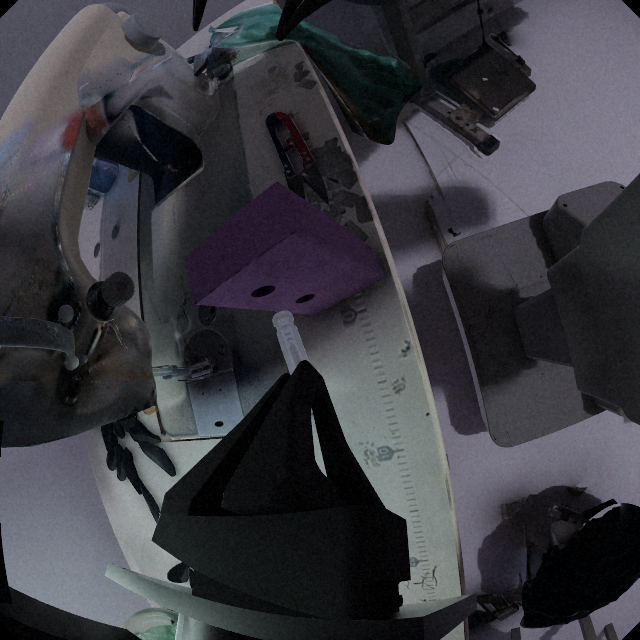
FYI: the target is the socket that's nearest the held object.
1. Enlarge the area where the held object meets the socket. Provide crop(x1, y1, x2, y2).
crop(210, 240, 330, 360)
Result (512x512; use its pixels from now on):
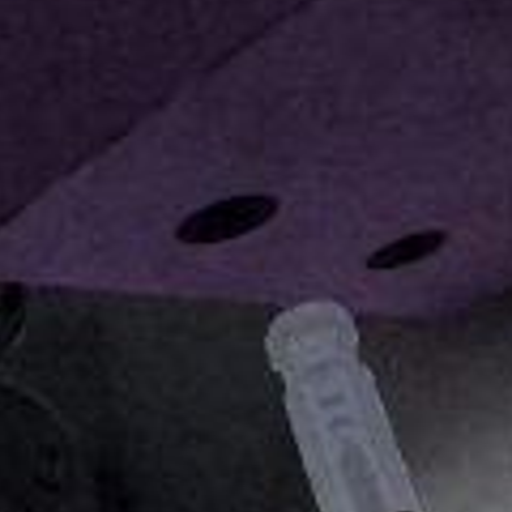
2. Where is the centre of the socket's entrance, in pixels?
[227, 220]
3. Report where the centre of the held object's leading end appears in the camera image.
[302, 314]
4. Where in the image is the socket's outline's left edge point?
[175, 237]
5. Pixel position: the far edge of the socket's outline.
[233, 238]
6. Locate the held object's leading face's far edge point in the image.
[305, 325]
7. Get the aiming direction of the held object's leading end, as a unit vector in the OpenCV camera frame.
[-0.34, -0.91, 0.22]
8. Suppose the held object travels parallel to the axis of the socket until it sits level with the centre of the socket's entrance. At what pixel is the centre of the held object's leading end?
[267, 212]
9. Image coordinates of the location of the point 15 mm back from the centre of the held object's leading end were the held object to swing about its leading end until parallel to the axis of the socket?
[346, 440]
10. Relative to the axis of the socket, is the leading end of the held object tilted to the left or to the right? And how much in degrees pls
0 deg
